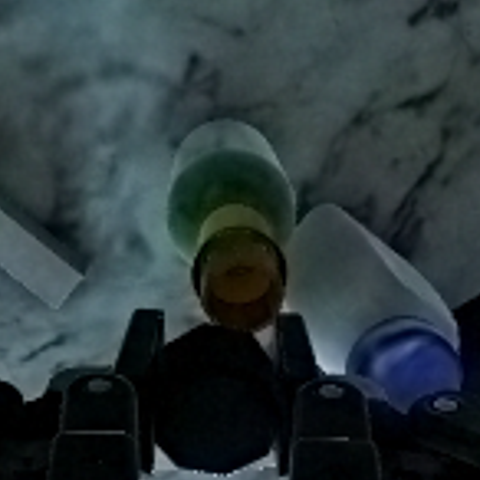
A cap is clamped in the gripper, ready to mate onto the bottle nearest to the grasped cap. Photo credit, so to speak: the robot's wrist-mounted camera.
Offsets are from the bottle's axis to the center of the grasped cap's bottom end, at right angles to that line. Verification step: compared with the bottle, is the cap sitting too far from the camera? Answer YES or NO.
YES
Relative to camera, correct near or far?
Near
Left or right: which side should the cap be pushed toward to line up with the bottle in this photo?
right
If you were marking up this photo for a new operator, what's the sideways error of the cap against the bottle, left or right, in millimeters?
Left, 8 mm
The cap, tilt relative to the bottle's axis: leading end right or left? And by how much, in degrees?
Right, 1 degree
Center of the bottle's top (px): (243,298)
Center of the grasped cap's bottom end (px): (214,374)
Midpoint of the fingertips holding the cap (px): (215,349)
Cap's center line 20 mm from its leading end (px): (214,422)
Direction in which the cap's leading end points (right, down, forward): [0.03, -0.16, 0.99]
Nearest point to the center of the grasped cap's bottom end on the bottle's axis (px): (250,351)
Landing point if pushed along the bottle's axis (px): (213,319)
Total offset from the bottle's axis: 10 mm
